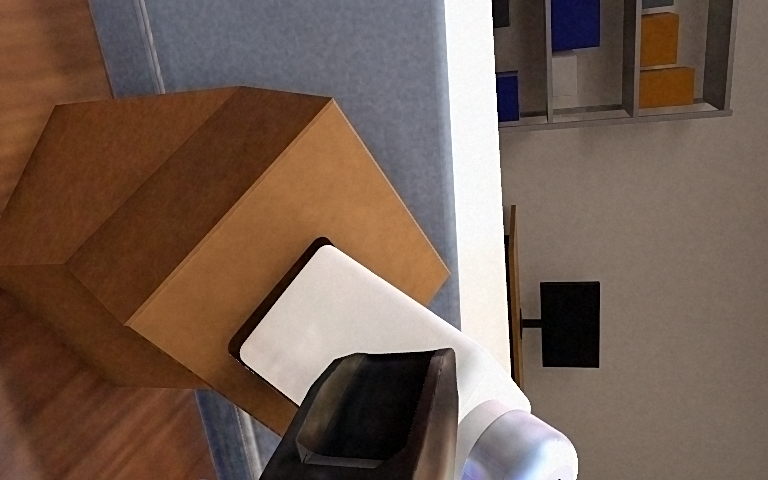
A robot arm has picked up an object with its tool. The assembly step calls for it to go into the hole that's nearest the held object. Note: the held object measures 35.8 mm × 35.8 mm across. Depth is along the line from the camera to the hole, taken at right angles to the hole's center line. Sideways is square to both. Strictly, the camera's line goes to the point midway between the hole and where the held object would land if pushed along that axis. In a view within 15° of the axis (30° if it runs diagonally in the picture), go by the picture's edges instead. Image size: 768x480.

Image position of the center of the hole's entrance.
(314, 328)
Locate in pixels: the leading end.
(317, 326)
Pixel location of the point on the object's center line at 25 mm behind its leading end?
(376, 368)
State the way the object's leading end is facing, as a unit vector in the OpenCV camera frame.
[-0.63, -0.30, 0.72]
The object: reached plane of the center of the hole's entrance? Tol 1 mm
yes
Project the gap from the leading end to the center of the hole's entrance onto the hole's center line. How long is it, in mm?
1.0 mm
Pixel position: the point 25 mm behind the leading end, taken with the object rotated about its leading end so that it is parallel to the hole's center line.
(378, 363)
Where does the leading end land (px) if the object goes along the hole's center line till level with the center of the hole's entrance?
(315, 325)
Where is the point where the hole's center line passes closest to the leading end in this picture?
(316, 329)
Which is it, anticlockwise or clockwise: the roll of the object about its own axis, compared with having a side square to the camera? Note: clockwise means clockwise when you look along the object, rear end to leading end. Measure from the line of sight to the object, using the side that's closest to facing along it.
clockwise
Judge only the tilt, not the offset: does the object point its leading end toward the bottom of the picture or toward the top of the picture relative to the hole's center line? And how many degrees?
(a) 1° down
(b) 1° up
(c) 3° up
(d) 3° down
c
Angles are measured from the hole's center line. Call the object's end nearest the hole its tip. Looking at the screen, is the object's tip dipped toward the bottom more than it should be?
No
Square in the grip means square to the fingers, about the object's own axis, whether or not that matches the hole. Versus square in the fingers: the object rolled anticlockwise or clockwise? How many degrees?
6° anticlockwise
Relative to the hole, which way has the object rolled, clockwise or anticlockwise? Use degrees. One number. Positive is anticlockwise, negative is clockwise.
4
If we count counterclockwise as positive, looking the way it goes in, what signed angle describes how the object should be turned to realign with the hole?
-4°
